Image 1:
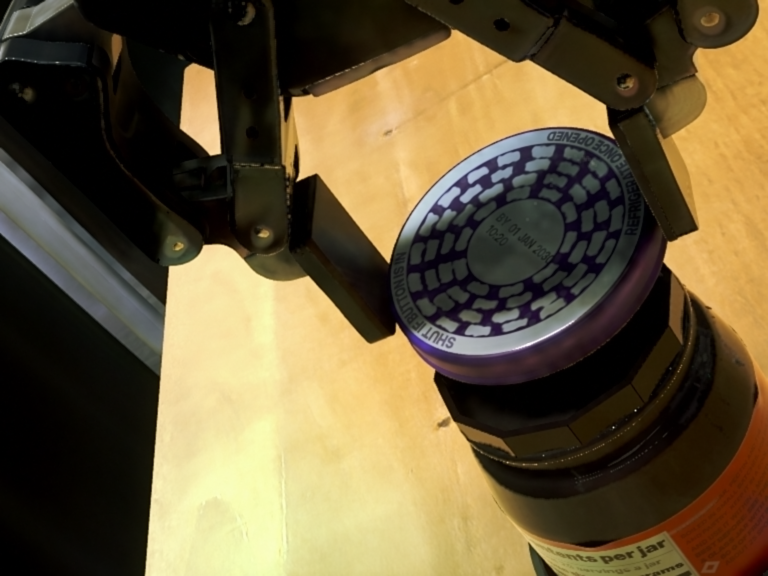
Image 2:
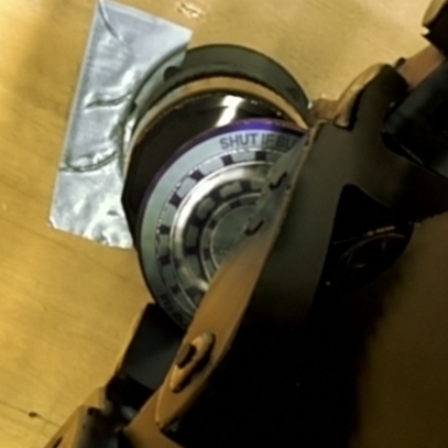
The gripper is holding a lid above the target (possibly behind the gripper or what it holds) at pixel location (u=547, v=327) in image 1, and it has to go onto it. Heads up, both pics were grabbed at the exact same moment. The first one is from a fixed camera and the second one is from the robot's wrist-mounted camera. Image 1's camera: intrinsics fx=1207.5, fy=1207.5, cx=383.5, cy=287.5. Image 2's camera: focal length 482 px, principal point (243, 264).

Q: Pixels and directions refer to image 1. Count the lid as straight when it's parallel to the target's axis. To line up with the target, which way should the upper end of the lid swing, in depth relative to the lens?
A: Away from the lens

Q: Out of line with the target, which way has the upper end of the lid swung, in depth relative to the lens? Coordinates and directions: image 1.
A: Toward the lens

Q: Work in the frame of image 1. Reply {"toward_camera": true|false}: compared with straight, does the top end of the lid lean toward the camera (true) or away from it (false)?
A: {"toward_camera": true}

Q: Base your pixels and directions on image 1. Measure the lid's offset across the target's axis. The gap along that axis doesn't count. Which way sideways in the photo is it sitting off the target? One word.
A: right

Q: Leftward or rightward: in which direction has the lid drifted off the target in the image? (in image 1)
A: Rightward

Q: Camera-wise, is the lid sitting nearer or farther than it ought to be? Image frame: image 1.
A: farther

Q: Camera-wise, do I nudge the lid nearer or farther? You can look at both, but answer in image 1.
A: nearer
